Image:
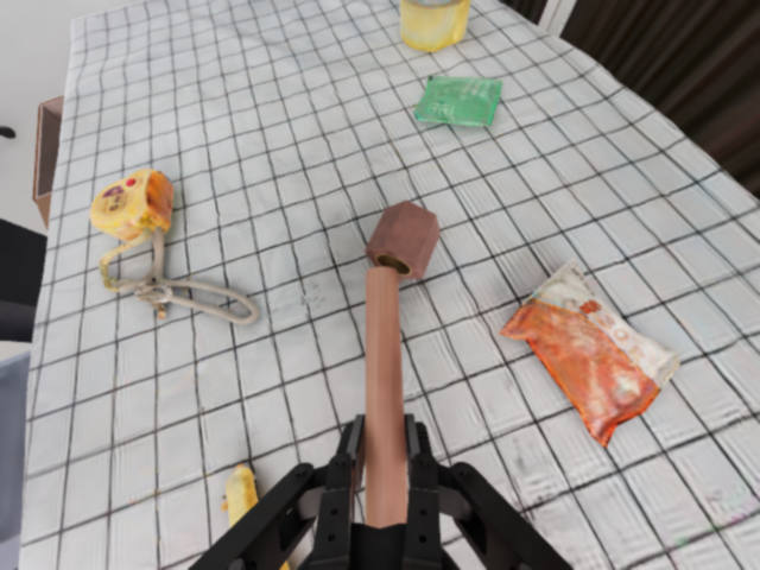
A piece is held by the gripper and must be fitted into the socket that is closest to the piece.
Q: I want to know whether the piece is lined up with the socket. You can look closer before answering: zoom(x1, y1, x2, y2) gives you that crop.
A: zoom(260, 220, 440, 400)
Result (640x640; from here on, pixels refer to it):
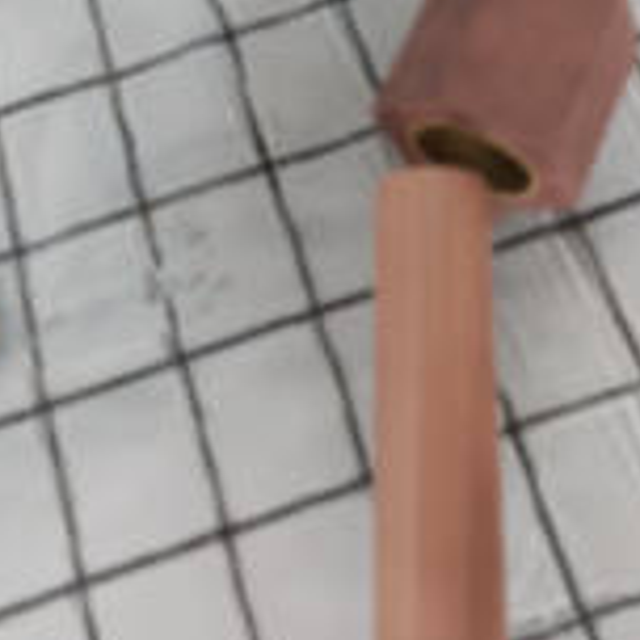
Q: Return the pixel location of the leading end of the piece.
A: (431, 185)
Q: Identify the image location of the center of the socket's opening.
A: (472, 161)
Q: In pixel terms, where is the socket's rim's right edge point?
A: (529, 187)
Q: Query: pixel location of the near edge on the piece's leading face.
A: (438, 162)
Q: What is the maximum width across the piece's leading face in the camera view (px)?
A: 115 px
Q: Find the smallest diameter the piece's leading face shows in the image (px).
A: 43 px
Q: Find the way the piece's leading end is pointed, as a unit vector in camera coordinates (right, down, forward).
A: [-0.02, -0.95, 0.32]
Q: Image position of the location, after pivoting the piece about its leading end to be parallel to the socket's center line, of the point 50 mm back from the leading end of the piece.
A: (336, 388)
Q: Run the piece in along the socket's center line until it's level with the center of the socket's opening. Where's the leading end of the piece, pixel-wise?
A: (445, 155)
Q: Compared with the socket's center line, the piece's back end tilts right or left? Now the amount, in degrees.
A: right, 24°
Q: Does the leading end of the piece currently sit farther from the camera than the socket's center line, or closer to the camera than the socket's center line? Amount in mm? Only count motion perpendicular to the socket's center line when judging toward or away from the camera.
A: Can't tell exactly from this view: probably between 1.0 mm closer and 10.0 mm farther. A closer look or another angle would help.
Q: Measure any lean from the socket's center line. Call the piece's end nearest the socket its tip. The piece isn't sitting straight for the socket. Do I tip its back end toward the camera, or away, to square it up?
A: Away
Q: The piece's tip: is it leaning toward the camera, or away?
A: away
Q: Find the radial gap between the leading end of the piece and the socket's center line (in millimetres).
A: 7.2 mm
